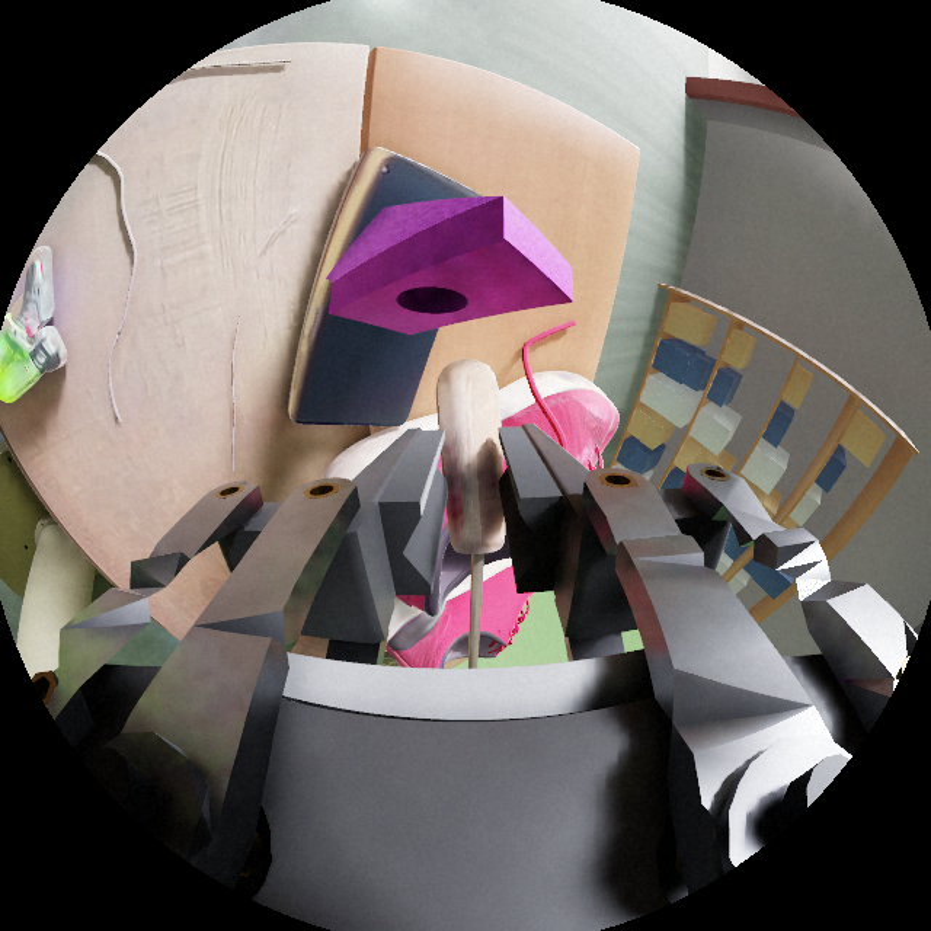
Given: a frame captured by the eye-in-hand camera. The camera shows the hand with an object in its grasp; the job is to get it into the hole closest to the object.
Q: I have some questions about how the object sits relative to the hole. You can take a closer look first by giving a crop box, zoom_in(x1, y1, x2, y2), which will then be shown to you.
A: zoom_in(230, 130, 650, 550)
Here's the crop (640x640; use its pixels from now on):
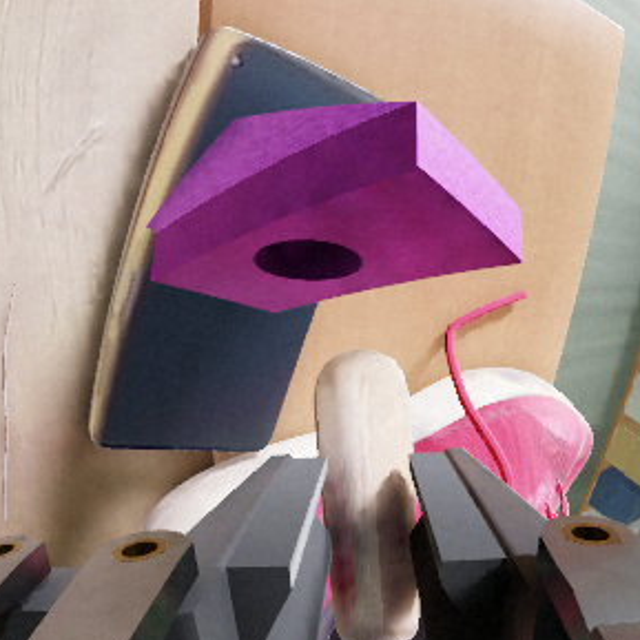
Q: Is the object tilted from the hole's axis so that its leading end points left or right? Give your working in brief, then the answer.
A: Leading end at [357, 353]
50 mm back along its center line: [373, 564]
If it were straight, that would be at [350, 562]
The difference has a component of 21.3 px right
At about 4.21 px/mm, that's 21.3 / 4.21 = 5.1 mm
Its back end leans asin(5.1 / 50) = 6° that way, so its leading end points left
Answer: Left
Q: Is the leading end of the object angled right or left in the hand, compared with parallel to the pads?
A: Left
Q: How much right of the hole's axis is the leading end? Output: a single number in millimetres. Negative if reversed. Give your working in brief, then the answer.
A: Leading end at [357, 353], hole at [308, 262]
Gap along the axis ≈ 24.7 mm
Pushed straight in, it lands at [361, 259]
Its miss has a component of 53.3 px right
Scale that way ≈ 4.02 px/mm
Offset = 53.3 / 4.02 = 13.3 mm
Answer: 13.3
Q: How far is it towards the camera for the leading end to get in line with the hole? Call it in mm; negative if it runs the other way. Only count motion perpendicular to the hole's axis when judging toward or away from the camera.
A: -3.3
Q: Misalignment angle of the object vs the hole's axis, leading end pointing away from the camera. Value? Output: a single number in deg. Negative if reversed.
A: 5
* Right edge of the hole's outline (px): [363, 264]
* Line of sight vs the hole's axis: 68°
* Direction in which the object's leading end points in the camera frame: [-0.07, -1.00, -0.02]
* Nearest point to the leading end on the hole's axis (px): [302, 354]
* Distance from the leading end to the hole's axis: 13.7 mm
